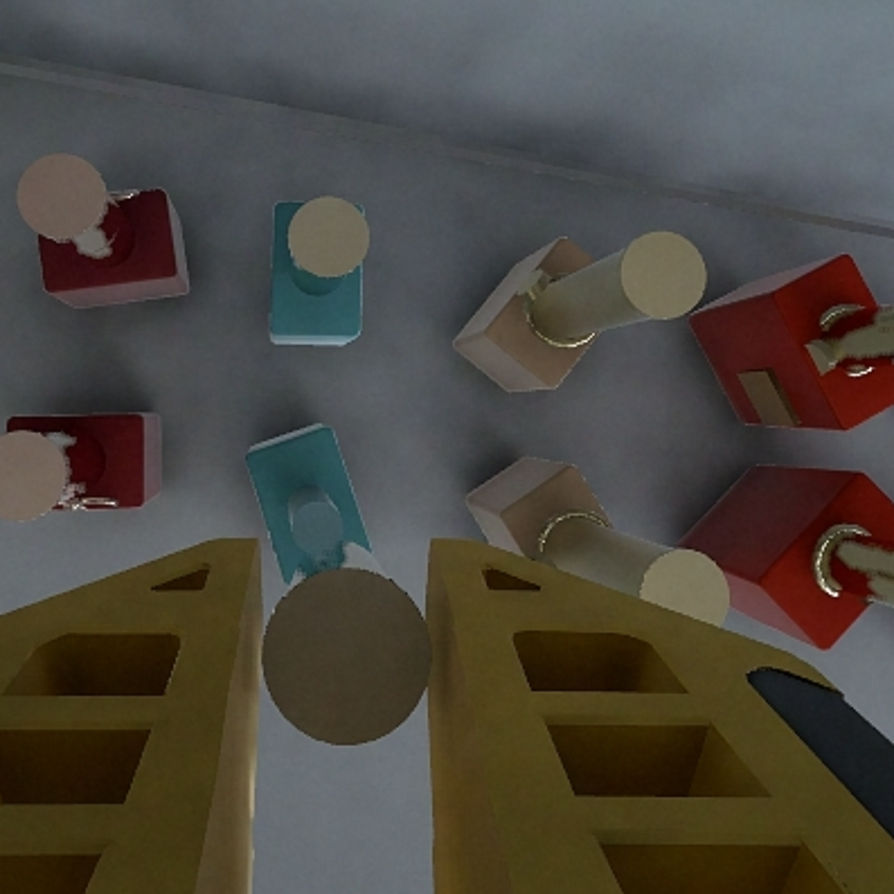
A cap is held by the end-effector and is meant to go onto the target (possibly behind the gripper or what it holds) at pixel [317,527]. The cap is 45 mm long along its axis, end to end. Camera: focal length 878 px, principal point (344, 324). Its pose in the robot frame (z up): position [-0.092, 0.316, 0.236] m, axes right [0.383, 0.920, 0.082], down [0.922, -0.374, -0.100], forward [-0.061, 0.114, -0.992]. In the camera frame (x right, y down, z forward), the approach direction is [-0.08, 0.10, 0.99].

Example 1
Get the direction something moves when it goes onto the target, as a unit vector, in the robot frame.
[0.00, 0.00, -1.00]
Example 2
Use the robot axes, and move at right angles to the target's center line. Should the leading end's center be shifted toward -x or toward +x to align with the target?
-x
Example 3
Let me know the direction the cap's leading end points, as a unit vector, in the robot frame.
[0.08, 0.03, -1.00]
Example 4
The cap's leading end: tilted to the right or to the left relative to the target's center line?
Right
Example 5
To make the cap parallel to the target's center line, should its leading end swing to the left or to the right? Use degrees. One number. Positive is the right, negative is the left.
-3
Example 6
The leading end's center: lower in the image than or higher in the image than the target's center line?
Lower
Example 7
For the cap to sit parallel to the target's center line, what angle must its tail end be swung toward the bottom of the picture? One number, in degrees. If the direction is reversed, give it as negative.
+4
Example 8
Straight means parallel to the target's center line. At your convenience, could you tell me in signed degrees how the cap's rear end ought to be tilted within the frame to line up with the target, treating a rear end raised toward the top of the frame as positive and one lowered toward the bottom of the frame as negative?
-4°
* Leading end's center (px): (338, 587)
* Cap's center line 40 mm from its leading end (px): (345, 644)
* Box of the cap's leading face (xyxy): [293, 540, 384, 634]
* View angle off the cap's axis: 7°
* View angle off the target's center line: 8°
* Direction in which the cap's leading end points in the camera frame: [-0.02, 0.16, 0.99]
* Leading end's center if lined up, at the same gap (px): (331, 562)
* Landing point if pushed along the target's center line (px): (323, 546)
